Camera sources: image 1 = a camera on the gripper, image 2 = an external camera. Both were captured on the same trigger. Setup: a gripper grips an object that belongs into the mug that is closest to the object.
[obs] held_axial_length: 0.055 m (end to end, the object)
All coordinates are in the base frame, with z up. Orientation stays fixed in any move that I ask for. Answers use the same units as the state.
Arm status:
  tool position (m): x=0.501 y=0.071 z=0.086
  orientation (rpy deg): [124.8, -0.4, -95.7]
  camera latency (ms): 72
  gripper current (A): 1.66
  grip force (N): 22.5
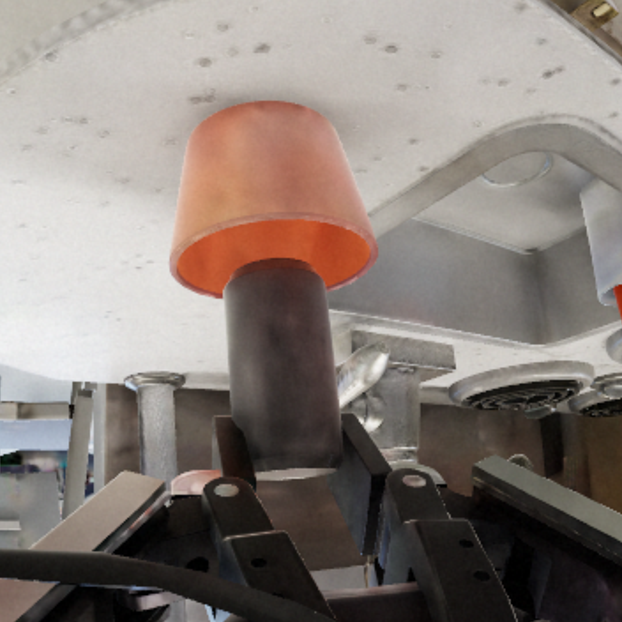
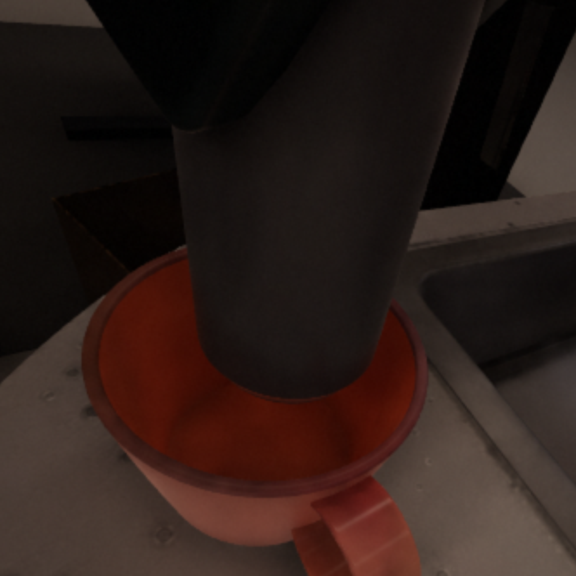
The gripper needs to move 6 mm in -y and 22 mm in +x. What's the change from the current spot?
x=0.022 y=-0.006 z=0.000
